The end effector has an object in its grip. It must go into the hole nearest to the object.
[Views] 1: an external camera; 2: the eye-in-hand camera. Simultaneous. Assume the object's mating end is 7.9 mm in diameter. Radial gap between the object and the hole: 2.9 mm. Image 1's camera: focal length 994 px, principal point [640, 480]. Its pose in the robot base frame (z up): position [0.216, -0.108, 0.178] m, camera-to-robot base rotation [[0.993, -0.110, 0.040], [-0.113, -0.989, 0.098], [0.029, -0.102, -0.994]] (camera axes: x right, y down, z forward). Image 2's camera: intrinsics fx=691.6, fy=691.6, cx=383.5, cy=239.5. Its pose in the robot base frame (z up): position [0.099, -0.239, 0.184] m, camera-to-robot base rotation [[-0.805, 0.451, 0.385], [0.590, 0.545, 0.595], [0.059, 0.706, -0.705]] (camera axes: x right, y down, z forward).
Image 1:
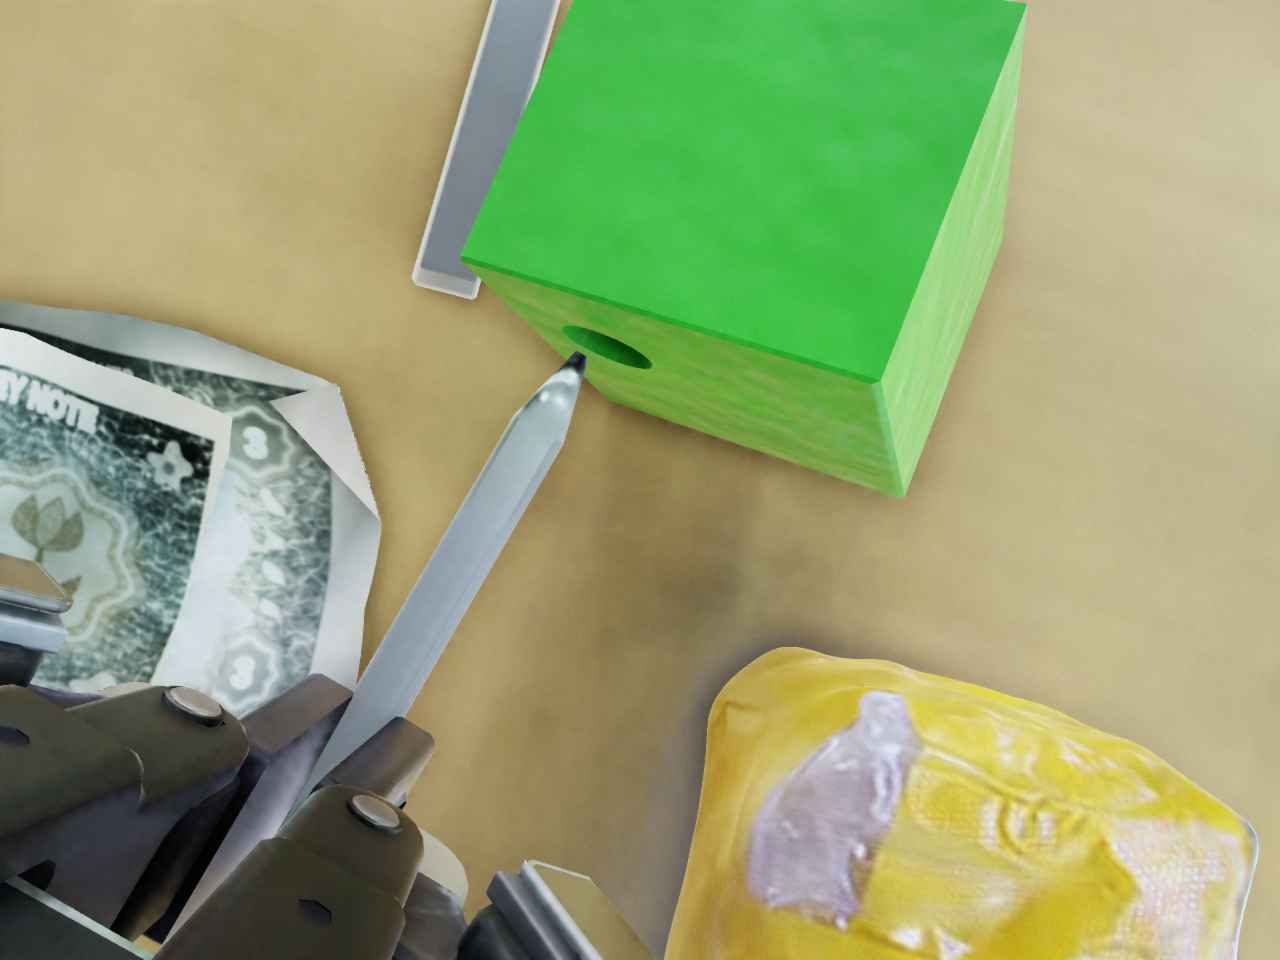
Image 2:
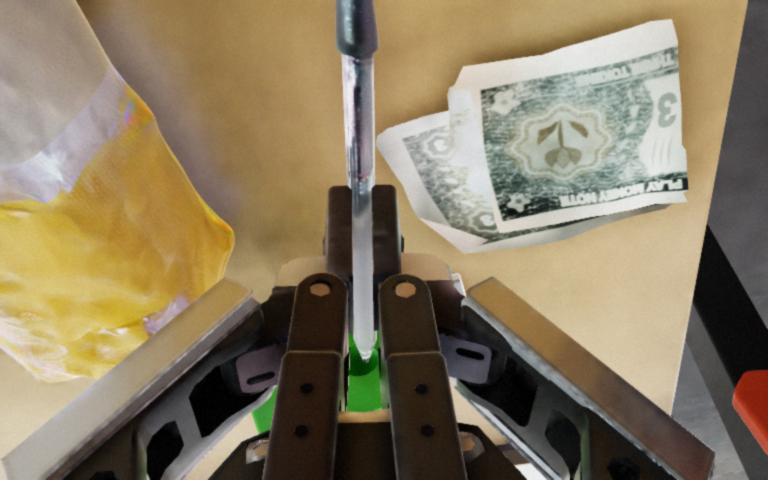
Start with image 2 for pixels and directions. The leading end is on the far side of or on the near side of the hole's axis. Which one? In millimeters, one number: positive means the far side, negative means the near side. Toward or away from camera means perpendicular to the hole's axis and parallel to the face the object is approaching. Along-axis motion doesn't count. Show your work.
Image 2: leading end at [366, 360], hole at [359, 359]
Image 1: leading end at [582, 354], hole at [606, 347]
Let g be the gap along the axis, d the offset away from image 2's camera, and s the offset to the right in image 2
s ≈ 2.0 mm
In image 2 it looks -0.8 mm out along the axis: 0.59 g + 0.81 d - 0.01 s = -0.8
In image 1 it looks 2.2 mm out along the axis: 0.98 g + 0.21 d + 0.06 s = 2.2
Solving: g = 2.8 mm, d = -3.0 mm
So: -3.0
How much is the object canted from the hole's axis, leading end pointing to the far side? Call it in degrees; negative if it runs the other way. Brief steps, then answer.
If it were straight, the object would be seen about 36° from end-on
It's seen about 39° from end-on
Its back end leans 39 - 36 = 3° to the far side, so its leading end points to the near side
So: -3
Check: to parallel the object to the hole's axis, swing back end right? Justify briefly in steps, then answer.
Leading end at [366, 360]
50 mm back along its center line: [361, 253]
If it were straight, that would be at [341, 263]
The difference has a component of 22.6 px right
At about 3.36 px/mm, that's 22.6 / 3.36 = 6.7 mm
Its back end leans asin(6.7 / 50) = 8° that way, so its leading end points left
So: No
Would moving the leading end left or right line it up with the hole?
Left
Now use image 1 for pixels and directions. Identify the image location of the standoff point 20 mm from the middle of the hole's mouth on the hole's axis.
[551, 478]
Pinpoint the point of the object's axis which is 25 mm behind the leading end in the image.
[491, 513]
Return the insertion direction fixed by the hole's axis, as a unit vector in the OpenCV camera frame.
[0.38, -0.92, 0.10]
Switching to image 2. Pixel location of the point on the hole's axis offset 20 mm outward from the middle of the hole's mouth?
[350, 325]
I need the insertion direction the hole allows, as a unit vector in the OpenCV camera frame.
[0.13, 0.70, 0.71]
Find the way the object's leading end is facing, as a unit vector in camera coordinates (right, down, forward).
[0.01, 0.75, 0.66]
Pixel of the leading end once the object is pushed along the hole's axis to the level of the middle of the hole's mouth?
[367, 365]
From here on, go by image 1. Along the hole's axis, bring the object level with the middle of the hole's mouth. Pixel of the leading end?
[589, 336]
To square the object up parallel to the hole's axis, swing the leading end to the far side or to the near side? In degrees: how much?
Far side, 5°
